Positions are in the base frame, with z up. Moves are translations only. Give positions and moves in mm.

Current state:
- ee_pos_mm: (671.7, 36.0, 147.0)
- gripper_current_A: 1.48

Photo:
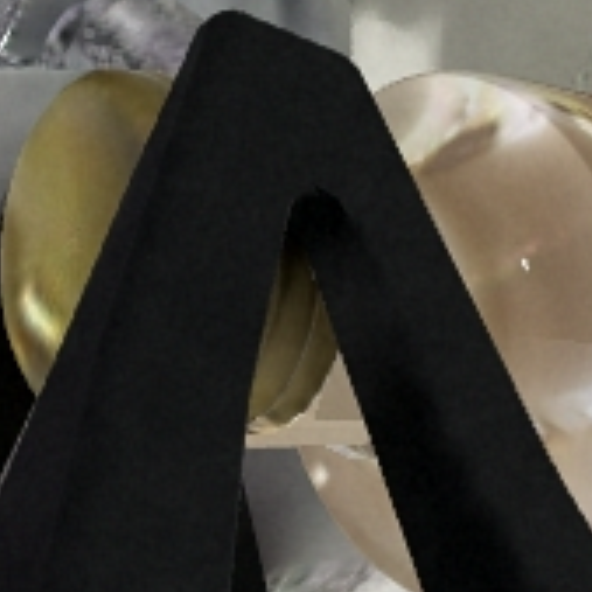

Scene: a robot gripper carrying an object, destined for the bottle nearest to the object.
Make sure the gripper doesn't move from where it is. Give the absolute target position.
(671.7, 36.0, 147.0)
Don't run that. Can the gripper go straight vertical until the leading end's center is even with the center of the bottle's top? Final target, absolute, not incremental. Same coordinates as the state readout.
(671.7, 36.0, 141.5)
